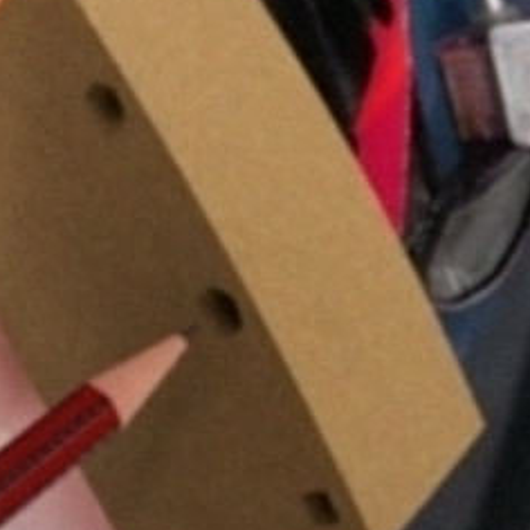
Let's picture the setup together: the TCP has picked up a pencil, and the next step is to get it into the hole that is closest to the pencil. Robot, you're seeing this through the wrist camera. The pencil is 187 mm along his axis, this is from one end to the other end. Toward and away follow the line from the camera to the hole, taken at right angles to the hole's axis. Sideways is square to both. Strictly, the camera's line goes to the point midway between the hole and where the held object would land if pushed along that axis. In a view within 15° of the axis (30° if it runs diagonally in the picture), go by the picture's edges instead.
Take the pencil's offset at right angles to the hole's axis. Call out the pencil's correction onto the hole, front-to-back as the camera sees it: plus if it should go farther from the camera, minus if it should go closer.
+2.2 mm
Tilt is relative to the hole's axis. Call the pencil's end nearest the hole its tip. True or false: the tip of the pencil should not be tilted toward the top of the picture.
True
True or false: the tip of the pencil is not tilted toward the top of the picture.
False
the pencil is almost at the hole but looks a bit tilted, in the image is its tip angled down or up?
its tip is angled up.
